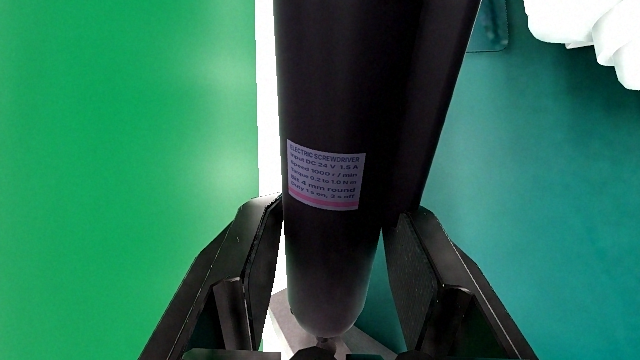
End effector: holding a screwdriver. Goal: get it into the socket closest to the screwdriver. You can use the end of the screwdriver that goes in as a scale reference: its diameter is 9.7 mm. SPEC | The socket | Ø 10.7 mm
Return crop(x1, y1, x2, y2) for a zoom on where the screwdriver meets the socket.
crop(260, 250, 370, 360)
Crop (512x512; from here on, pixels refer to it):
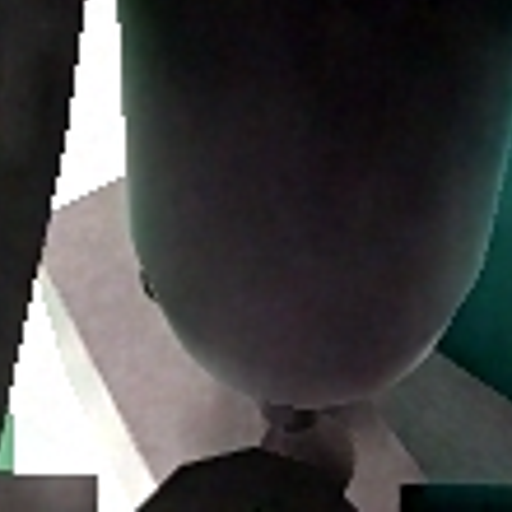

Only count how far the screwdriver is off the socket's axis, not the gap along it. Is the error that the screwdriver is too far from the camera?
Yes

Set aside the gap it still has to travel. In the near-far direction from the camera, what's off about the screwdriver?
It's too far from the camera.

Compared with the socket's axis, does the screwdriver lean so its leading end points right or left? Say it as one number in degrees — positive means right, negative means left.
-8

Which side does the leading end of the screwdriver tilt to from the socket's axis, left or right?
Left

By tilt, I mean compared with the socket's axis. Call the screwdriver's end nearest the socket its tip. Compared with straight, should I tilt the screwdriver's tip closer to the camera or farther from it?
Closer to the camera.
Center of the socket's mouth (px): x=305, y=459
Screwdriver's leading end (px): x=292, y=393
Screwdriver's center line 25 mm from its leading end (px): x=303, y=262
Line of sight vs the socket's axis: 33°
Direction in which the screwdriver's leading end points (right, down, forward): [-0.04, 0.83, 0.56]
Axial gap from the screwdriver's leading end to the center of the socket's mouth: 1 mm
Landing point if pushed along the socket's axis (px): x=293, y=401
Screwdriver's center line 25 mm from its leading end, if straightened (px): x=263, y=233
